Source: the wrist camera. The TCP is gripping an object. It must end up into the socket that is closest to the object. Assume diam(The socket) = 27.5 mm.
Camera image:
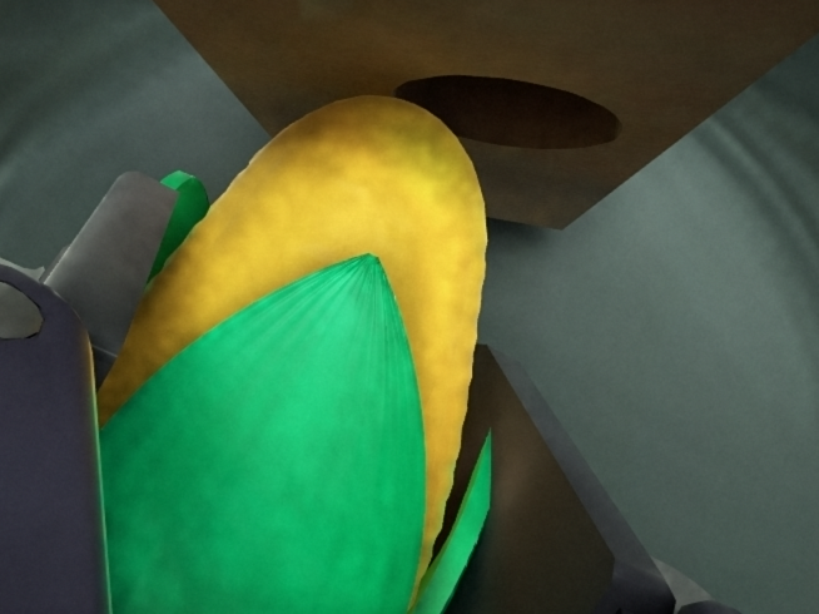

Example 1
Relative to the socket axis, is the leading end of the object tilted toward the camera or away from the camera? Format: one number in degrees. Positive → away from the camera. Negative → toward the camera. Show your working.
If it were straight, the object would be seen about 74° from end-on
It's seen about 72° from end-on
Its back end leans 74 - 72 = 2° toward the camera, so its leading end points away from the camera
Answer: 2

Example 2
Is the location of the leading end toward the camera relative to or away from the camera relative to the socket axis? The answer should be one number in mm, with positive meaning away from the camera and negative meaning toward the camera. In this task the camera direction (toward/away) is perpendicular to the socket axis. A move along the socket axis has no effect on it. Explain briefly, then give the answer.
Leading end at [410, 107], socket at [502, 116]
Gap along the axis ≈ 1.3 mm
Pushed straight in, it lands at [412, 96]
Its miss has a component of 5.3 px toward the camera
Scale that way ≈ 2.42 px/mm
Offset = 5.3 / 2.42 = 2.2 mm
Answer: -2.2

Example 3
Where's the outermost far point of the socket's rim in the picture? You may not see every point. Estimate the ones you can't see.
[491, 143]

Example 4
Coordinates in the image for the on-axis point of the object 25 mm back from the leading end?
[327, 307]

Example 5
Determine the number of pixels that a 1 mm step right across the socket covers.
8.5

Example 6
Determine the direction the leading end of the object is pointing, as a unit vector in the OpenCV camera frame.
[0.38, -0.89, 0.25]

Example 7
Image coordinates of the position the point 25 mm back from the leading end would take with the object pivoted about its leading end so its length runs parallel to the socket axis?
[370, 321]

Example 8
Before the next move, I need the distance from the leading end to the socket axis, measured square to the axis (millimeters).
11.1 mm
